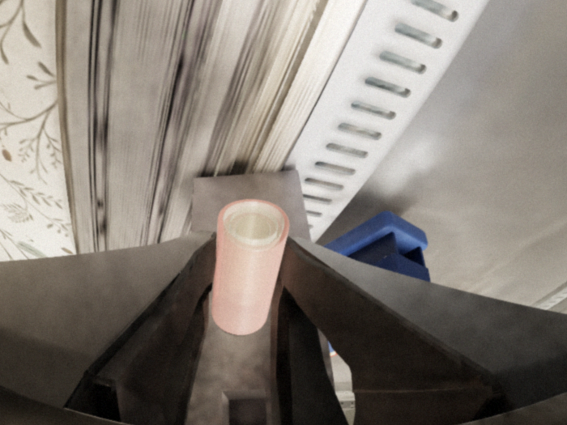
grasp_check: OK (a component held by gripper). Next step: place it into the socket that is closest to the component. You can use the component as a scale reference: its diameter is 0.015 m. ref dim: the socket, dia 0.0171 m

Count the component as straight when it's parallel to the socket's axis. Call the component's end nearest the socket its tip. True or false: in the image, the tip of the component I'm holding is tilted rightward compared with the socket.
False
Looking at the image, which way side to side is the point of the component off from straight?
Left
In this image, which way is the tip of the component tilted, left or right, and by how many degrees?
Left, 10 degrees
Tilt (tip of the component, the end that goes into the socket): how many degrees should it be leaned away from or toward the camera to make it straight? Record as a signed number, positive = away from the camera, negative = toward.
9°
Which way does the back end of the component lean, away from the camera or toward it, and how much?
Away from the camera, 9 degrees.
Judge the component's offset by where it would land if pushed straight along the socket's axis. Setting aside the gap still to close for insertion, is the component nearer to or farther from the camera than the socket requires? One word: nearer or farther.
nearer
